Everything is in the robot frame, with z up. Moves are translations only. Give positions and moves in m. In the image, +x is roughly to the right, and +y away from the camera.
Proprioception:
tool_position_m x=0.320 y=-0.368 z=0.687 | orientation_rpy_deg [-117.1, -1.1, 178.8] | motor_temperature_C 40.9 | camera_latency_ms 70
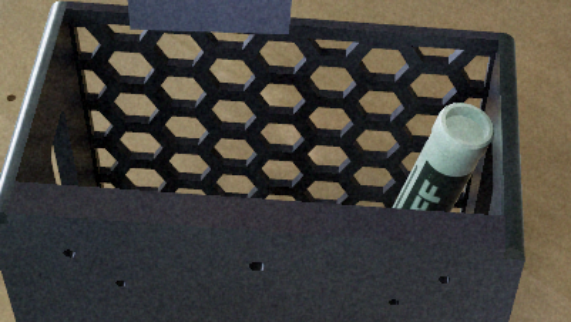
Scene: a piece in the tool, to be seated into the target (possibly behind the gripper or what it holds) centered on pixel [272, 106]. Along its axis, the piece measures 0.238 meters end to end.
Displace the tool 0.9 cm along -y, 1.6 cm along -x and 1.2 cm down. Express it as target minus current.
x=-0.016 y=-0.009 z=-0.012
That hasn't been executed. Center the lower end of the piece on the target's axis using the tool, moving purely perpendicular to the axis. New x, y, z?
x=0.338 y=-0.378 z=0.687
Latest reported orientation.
[-117.1, -1.1, 178.8]
